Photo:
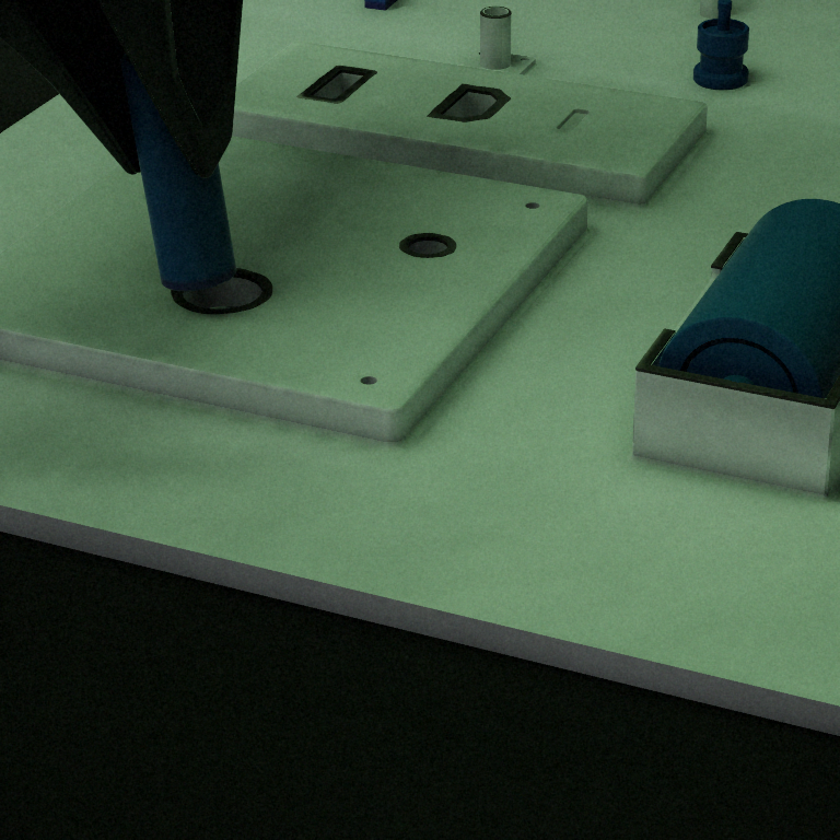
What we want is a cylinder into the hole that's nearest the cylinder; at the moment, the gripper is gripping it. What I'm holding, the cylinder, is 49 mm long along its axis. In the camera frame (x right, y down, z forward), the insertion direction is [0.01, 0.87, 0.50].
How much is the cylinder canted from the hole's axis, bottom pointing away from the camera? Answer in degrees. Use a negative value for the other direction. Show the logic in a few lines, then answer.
Bottom at (199, 278)
20 mm back along its center line: (183, 188)
If it were straight, that would be at (193, 191)
The difference has a component of 4.6 px away from the camera
At about 1.98 px/mm, that's 4.6 / 1.98 = 2.3 mm
Its rear end leans asin(2.3 / 20) = 7° that way, so its bottom points toward the camera
Answer: -7
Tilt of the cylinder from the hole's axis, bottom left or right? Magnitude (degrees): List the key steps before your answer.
Bottom at (199, 278)
20 mm back along its center line: (183, 188)
If it were straight, that would be at (193, 191)
The difference has a component of 10.4 px left
At about 4.86 px/mm, that's 10.4 / 4.86 = 2.1 mm
Its rear end leans asin(2.1 / 20) = 6° that way, so its bottom points right
Answer: right, 6 degrees
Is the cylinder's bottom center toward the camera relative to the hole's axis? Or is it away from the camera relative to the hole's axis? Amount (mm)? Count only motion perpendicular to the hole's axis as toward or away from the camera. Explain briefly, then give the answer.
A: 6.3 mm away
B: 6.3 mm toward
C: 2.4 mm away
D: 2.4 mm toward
Bottom at (199, 278), hole at (222, 290)
Gap along the axis ≈ 6.4 mm
Pushed straight in, it lands at (201, 305)
Its miss has a component of 13.3 px toward the camera
Scale that way ≈ 2.11 px/mm
Offset = 13.3 / 2.11 = 6.3 mm
Answer: B
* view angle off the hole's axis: 63 degrees
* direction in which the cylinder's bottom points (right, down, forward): [0.13, 0.91, 0.40]
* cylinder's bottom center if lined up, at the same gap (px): (220, 263)
